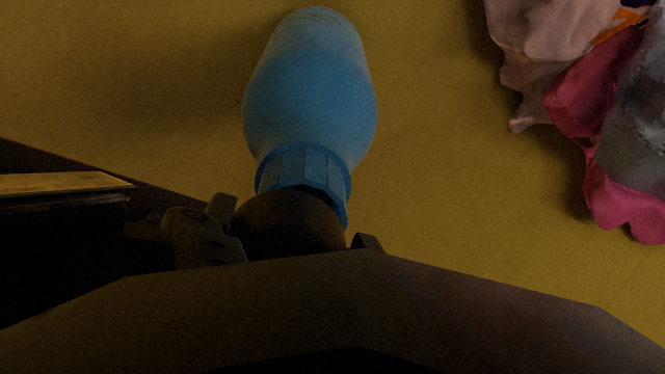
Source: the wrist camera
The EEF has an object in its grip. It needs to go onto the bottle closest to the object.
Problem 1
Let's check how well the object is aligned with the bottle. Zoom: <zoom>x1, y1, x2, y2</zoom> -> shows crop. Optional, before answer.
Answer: <zoom>190, 140, 380, 330</zoom>
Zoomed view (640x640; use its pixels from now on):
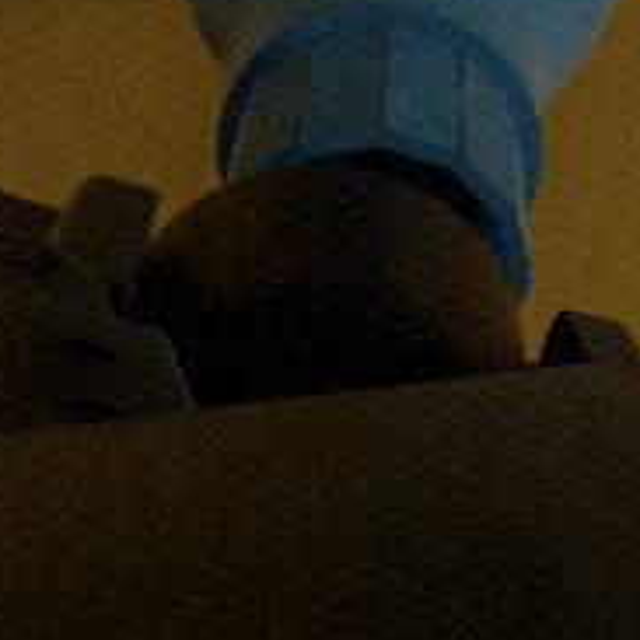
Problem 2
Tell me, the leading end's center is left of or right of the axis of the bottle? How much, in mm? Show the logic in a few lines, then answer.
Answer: Leading end at (320, 352), bottle at (370, 272)
Gap along the axis ≈ 15.4 mm
Pushed straight on, it lands at (329, 266)
Its miss has a component of 41.0 px left
Scale that way ≈ 10.06 px/mm
Offset = 41.0 / 10.06 = 4.1 mm
=> left, 4.1 mm
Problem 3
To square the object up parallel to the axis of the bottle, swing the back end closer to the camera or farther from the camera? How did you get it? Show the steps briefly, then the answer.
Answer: If it were straight, the object would be seen about 34° from end-on
It's seen about 27° from end-on
Its back end leans 34 - 27 = 7° closer to the camera, so its leading end points farther from the camera
=> farther
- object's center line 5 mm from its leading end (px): (317, 378)
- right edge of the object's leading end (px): (522, 369)
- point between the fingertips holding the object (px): (323, 348)
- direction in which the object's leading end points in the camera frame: [-0.03, -0.36, 0.93]
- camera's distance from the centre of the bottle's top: 18.3 cm
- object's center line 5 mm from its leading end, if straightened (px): (316, 383)
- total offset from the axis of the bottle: 4.1 mm
